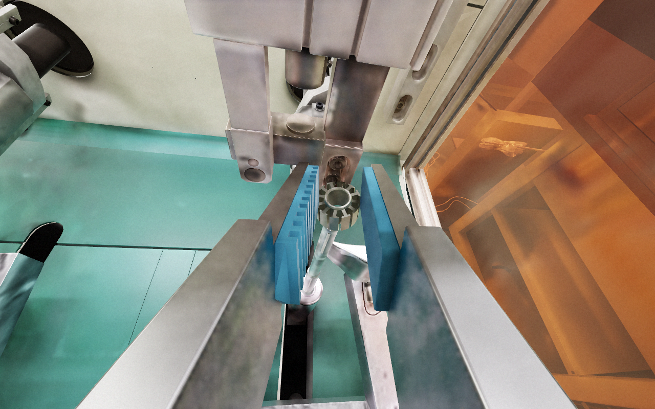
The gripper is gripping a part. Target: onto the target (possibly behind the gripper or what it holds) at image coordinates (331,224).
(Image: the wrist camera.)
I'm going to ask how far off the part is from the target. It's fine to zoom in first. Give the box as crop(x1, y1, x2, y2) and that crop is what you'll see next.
crop(280, 160, 380, 260)
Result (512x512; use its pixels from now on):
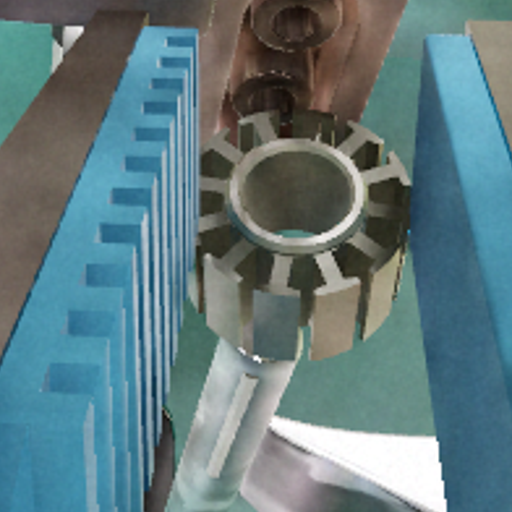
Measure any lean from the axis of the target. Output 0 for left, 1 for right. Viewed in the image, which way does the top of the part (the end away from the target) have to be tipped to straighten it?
1
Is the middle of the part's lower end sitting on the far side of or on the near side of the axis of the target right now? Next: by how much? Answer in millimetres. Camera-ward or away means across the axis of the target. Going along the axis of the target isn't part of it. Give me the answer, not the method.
0.2 mm to the near side
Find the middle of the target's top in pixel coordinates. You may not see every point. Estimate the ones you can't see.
(265, 330)
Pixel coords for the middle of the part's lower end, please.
(292, 273)
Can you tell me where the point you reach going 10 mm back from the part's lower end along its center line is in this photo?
(296, 201)
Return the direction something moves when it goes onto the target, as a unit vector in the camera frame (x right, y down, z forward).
[-0.16, 0.53, 0.83]
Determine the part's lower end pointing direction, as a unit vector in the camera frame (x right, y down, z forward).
[0.00, 0.57, 0.82]
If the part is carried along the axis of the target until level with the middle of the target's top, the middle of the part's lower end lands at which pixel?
(268, 334)
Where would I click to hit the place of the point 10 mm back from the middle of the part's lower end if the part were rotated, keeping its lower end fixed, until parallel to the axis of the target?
(318, 206)
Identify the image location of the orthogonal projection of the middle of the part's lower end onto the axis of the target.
(289, 269)
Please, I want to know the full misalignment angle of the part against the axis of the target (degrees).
10
